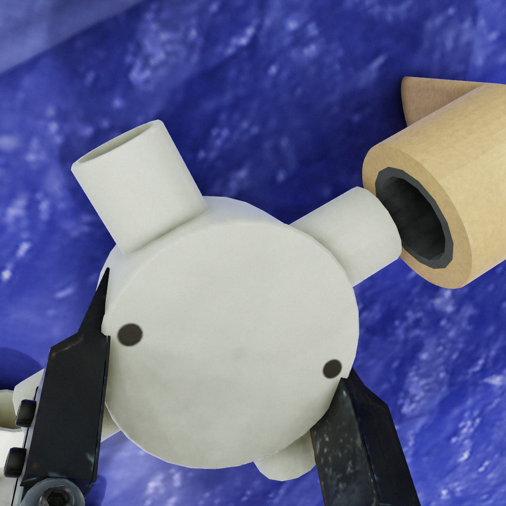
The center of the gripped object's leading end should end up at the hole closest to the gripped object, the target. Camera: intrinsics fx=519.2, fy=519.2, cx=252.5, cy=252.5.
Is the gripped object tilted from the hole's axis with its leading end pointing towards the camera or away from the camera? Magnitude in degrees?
2° towards
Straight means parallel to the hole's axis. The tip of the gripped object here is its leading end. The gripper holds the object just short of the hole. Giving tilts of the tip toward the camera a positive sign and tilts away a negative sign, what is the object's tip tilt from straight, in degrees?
+2°
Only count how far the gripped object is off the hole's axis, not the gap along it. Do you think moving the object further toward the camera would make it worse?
No
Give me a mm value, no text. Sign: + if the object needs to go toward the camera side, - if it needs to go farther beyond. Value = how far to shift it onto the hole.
14.1
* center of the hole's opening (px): (411, 219)
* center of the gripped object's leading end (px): (375, 222)
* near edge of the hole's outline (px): (432, 207)
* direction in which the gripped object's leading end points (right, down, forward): [0.85, -0.50, 0.14]
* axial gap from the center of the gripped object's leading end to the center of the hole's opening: 3.1 mm
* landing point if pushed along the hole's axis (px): (384, 217)
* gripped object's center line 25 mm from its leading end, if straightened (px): (305, 264)
